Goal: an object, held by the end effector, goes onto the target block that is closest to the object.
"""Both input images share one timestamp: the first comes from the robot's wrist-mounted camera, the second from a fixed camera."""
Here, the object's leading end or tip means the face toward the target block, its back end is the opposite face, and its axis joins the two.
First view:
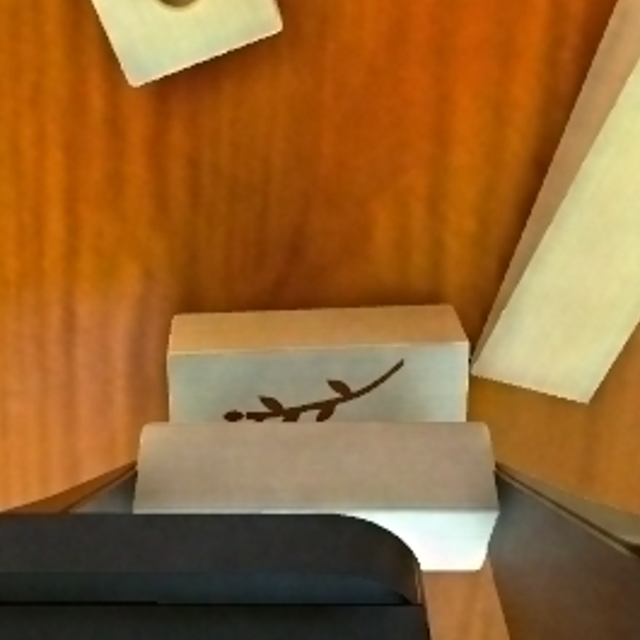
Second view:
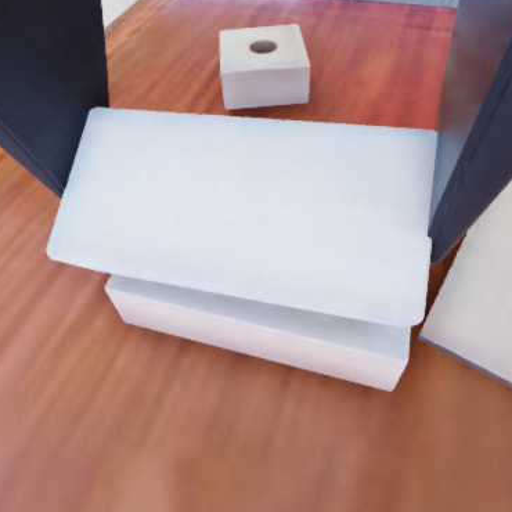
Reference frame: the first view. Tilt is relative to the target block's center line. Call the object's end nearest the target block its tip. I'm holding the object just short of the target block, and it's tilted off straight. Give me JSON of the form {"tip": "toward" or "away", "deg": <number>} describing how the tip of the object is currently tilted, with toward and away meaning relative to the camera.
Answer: {"tip": "toward", "deg": 27}
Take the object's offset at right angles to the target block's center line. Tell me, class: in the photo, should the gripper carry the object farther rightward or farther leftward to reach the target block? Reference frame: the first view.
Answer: It should carry it farther rightward.
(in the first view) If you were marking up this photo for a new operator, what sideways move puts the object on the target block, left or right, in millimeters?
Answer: Right, 2.0 mm
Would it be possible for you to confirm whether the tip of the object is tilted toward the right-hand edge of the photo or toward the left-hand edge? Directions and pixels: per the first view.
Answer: It is tilted toward the right-hand edge.
